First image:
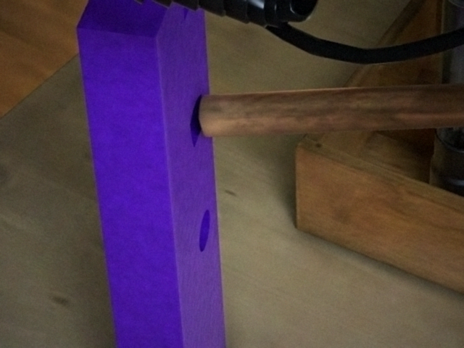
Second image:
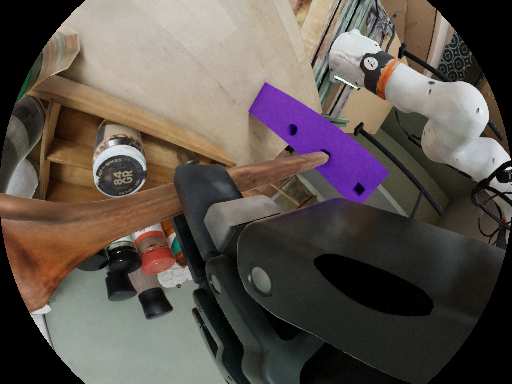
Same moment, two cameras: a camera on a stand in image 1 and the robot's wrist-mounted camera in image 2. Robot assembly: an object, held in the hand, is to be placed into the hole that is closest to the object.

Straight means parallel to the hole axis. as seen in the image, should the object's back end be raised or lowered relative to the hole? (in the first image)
it should be lowered.
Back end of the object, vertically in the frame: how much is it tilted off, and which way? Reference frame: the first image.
9°, up
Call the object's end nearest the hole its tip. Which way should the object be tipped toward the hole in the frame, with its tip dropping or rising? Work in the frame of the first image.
rising
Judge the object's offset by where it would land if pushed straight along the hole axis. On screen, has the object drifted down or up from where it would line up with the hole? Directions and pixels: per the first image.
Up
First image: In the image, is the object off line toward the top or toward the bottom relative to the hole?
Toward the top
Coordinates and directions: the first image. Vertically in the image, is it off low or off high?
High
